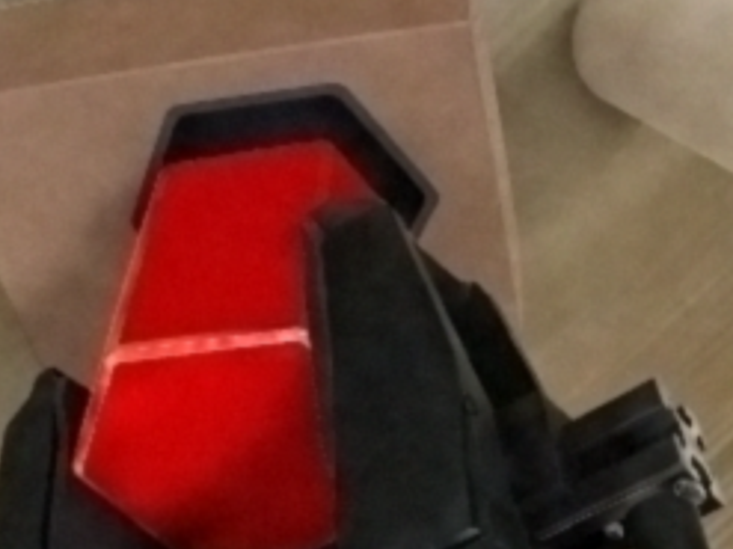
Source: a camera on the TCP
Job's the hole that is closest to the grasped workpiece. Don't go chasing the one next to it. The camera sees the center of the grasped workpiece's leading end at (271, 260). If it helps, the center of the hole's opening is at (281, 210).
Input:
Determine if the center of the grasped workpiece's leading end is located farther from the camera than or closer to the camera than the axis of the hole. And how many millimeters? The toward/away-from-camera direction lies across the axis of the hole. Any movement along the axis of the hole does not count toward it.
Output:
closer, 2 mm

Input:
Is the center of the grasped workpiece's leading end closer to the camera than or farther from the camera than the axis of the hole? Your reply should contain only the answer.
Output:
closer

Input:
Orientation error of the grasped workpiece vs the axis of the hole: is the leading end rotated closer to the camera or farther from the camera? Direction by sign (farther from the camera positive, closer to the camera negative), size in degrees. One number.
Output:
5

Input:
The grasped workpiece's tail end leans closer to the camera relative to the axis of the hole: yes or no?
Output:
yes

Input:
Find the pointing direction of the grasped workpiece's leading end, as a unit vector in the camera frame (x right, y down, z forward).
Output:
[0.07, -0.57, 0.82]

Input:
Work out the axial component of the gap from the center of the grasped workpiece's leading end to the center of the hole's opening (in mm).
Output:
14 mm

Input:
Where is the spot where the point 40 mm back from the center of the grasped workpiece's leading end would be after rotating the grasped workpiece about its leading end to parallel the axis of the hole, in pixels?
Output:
(230, 481)

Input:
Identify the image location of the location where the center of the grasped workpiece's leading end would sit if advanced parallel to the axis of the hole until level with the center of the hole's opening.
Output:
(283, 198)

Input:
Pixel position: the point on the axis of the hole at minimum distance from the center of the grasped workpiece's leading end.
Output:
(270, 272)

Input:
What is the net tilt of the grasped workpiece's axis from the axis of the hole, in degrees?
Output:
5 degrees
